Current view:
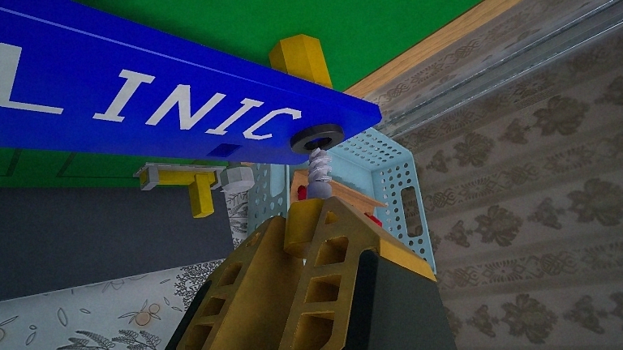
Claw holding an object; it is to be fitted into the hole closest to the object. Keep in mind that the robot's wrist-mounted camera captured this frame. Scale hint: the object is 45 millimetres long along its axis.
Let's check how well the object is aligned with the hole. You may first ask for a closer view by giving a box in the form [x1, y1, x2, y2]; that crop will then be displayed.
[260, 120, 390, 250]
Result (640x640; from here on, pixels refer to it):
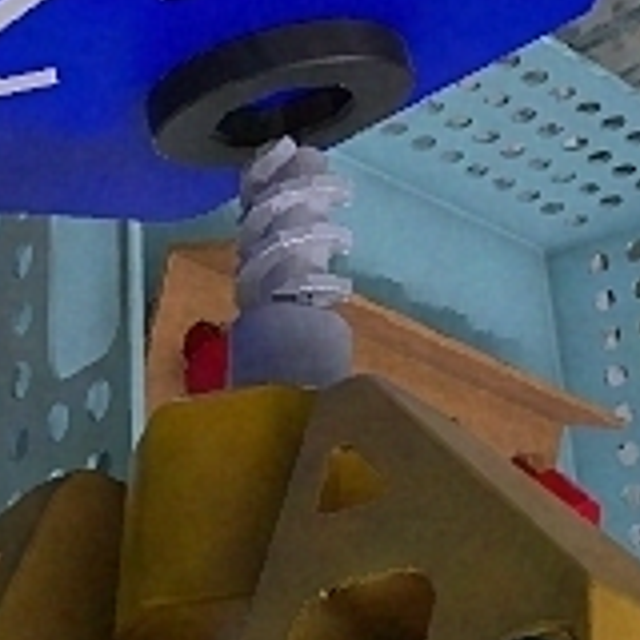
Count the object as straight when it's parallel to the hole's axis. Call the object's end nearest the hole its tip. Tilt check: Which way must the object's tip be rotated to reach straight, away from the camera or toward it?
The tip must be rotated 17° toward the camera.
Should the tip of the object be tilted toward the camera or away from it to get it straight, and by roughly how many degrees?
Toward the camera, 17°
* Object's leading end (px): (297, 161)
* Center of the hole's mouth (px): (285, 117)
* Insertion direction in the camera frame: [-0.23, -0.94, 0.25]
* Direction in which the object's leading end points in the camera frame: [0.04, -0.87, 0.50]
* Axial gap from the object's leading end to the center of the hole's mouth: 3.3 mm
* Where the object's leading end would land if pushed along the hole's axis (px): (288, 128)
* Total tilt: 22°
